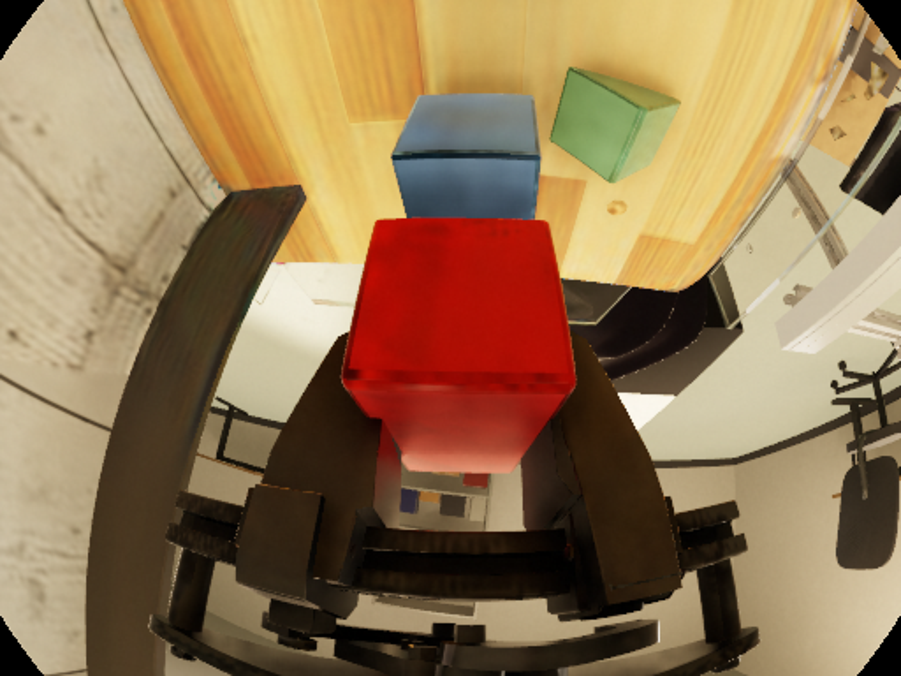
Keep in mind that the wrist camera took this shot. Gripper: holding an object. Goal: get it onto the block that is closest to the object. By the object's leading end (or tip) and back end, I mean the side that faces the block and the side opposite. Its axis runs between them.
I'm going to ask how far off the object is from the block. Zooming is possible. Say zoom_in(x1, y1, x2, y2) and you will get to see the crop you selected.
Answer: zoom_in(200, 70, 700, 570)
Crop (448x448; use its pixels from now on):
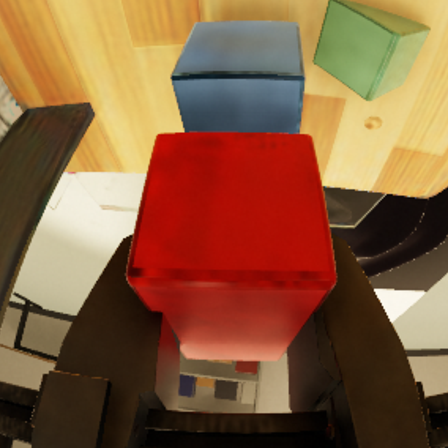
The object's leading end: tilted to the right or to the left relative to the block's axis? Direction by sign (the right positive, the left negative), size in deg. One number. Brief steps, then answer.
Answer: Leading end at [234, 223]
20 mm back along its center line: [233, 298]
If it were straight, that would be at [225, 299]
The difference has a component of 7.6 px to the right
At about 4.43 px/mm, that's 7.6 / 4.43 = 1.7 mm
Its back end leans asin(1.7 / 20) = 5° that way, so its leading end points to the left
Answer: -5
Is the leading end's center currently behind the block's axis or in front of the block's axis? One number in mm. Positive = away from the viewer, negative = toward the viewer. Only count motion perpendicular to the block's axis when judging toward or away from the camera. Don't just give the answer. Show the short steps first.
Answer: Leading end at [234, 223], block at [242, 166]
Gap along the axis ≈ 16.7 mm
Pushed straight on, it lands at [241, 171]
Its miss has a component of 5.8 px away from the viewer
Scale that way ≈ 2.26 px/mm
Offset = 5.8 / 2.26 = 2.6 mm
Answer: 2.6
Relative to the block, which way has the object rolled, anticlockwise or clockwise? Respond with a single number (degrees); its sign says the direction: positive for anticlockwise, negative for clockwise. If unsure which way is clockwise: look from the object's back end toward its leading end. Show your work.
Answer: Across its leading end, its midline runs from [177, 222] to [291, 224]
Matched to the block, that would run from [178, 224] to [292, 222]
So it's rolled about 3° clockwise
Answer: -3
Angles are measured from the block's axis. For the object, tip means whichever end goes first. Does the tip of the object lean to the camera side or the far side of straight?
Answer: It leans to the far side, by 4°.
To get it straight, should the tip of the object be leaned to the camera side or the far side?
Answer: Lean it 4° to the camera side.
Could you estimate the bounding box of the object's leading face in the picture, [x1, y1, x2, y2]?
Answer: [154, 132, 314, 274]
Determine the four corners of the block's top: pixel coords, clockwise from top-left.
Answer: [166, 75], [307, 75], [288, 224], [205, 219]
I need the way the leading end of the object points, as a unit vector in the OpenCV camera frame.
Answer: [0.04, -0.86, 0.51]
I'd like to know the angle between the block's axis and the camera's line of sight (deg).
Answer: 50
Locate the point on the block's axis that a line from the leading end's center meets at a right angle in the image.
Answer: [236, 218]
